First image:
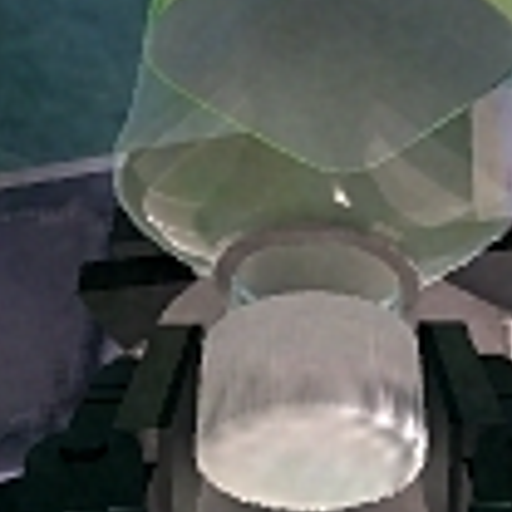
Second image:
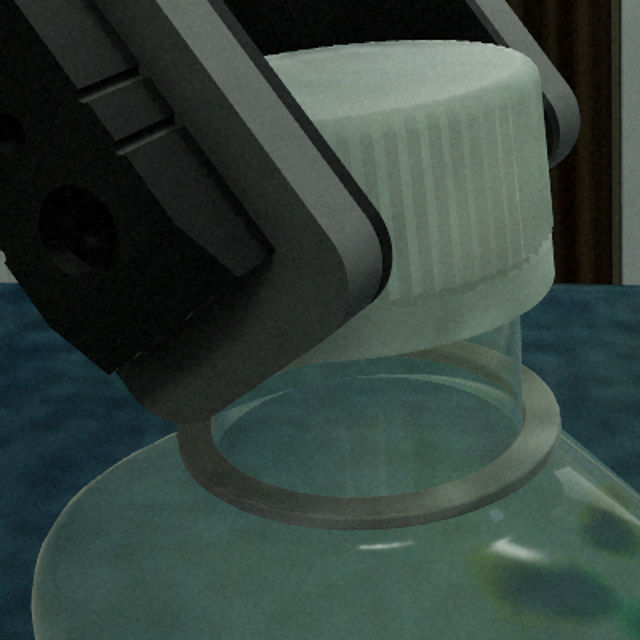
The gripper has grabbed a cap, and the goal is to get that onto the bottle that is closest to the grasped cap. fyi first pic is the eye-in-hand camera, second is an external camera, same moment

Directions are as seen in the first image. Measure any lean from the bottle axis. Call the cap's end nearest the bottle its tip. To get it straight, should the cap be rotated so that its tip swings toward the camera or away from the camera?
Toward the camera
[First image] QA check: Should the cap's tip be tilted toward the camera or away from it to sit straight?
The tip should be tilted 4.3° toward the camera.
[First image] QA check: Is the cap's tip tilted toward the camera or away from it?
The tip is tilted 4.3° away from the camera.
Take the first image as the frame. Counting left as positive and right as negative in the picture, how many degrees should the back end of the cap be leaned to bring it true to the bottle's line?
3.0°
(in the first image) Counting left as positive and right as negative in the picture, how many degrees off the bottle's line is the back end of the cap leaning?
-3.0°
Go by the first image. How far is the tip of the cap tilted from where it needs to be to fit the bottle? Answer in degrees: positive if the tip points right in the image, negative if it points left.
-3.0°
